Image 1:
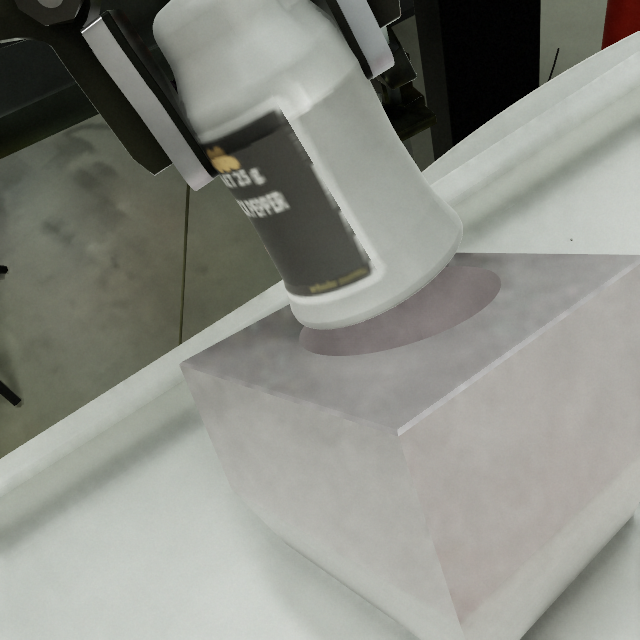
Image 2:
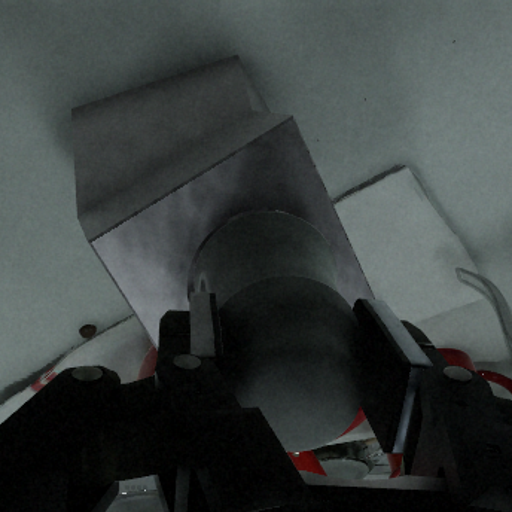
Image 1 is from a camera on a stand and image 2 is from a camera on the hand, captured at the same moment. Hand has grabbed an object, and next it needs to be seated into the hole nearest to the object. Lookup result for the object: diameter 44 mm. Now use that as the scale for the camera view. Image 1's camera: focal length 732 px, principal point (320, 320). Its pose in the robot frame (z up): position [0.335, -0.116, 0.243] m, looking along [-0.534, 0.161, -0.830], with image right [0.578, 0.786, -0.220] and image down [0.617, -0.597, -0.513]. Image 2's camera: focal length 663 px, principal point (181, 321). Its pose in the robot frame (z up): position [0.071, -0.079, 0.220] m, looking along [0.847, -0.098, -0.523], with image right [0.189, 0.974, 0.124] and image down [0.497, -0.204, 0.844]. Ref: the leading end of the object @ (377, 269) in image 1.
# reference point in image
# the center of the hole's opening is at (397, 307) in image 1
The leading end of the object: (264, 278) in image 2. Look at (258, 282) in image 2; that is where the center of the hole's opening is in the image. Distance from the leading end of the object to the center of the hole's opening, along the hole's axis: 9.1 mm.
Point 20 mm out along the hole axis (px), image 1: (372, 226)
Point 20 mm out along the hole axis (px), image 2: (280, 301)
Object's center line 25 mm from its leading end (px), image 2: (274, 314)
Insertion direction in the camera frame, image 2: [-0.23, -0.33, 0.92]
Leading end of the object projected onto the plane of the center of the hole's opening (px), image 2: (255, 271)
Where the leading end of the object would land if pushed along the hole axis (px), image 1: (388, 304)
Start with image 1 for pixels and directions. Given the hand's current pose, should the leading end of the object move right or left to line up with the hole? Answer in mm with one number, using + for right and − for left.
2
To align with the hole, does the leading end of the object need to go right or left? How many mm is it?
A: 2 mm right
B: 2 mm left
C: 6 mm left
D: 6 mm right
A
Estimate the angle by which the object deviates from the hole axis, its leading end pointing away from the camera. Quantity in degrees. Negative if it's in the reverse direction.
9
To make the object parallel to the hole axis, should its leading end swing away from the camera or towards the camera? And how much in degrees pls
Towards, 9°
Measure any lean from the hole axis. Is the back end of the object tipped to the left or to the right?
left
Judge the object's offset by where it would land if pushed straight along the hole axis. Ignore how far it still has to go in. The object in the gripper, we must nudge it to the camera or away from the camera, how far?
To the camera, 4 mm.
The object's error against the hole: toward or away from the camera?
Away
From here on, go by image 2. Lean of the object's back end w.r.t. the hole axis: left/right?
Left
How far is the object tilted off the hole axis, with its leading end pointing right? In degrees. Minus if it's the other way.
13
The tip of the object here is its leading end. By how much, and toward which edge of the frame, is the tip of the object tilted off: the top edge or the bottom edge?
7° toward the top edge
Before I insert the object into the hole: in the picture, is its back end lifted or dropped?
Dropped
